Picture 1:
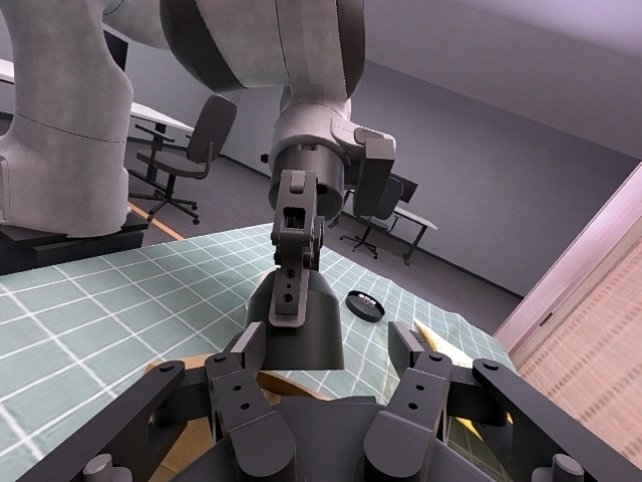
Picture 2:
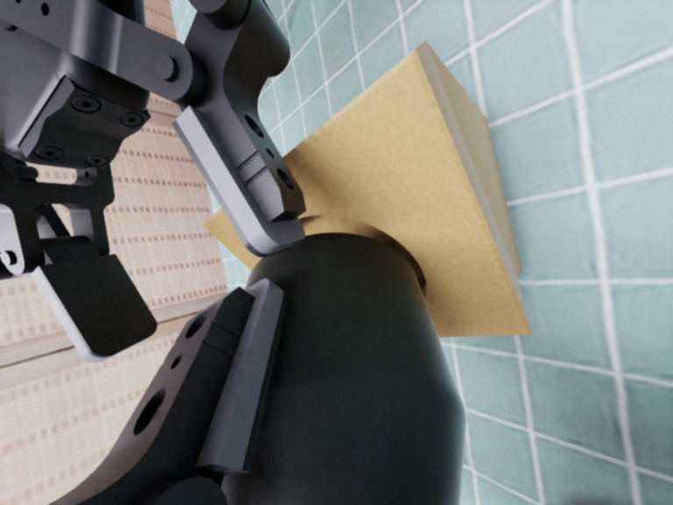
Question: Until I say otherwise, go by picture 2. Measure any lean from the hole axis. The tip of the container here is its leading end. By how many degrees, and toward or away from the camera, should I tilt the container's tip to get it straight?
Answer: 14 degrees, toward the camera.
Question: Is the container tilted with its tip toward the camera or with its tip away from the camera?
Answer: It's tilted 14° with its tip away from the camera.
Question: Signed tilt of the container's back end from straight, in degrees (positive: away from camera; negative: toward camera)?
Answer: -14°
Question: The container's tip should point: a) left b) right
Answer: b
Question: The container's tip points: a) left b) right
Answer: a
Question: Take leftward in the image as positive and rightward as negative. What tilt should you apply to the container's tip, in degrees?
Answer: -18°
